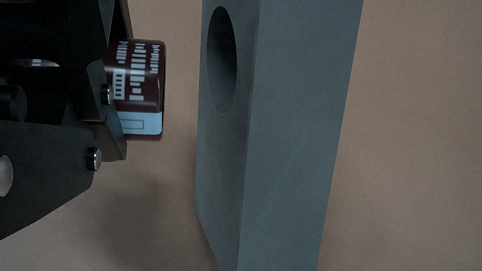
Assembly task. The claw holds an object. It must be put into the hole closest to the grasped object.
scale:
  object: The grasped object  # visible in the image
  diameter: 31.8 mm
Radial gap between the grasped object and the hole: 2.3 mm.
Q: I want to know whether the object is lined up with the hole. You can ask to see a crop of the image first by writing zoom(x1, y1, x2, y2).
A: zoom(40, 0, 290, 250)
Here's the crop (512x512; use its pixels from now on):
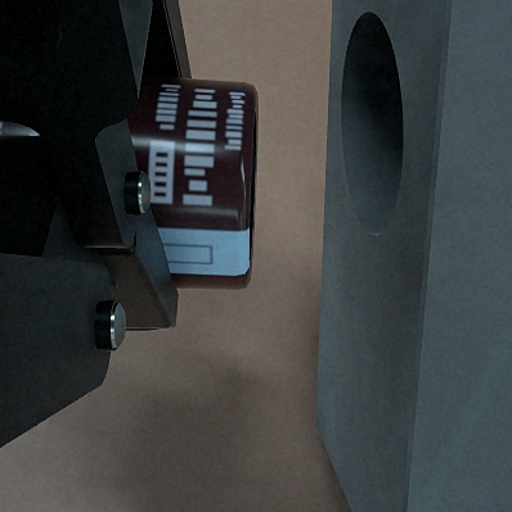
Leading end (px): [254, 188]
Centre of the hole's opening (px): [369, 125]
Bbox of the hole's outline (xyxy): [341, 11, 403, 235]
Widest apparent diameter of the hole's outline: 224 px
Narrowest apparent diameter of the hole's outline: 62 px
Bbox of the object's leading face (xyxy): [248, 83, 258, 290]
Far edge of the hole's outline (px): [341, 129]
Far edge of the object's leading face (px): [256, 186]
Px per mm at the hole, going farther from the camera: 1.7
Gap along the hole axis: 21 mm
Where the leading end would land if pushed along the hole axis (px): [383, 182]
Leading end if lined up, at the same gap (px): [243, 128]
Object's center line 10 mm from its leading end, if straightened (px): [187, 190]

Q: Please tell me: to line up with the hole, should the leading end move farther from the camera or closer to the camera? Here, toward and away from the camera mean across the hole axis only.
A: Farther

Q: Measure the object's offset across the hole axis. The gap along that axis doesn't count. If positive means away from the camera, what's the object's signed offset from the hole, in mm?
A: -7 mm

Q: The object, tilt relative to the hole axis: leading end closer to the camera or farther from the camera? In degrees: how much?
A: Closer, 12 deg

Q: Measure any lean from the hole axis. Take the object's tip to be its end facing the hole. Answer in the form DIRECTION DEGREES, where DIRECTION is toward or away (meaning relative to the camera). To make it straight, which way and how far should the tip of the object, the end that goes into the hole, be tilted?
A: away 12

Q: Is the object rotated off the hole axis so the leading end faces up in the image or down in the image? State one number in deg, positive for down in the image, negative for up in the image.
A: +5

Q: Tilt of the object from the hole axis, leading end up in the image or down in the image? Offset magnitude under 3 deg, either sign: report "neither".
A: Down
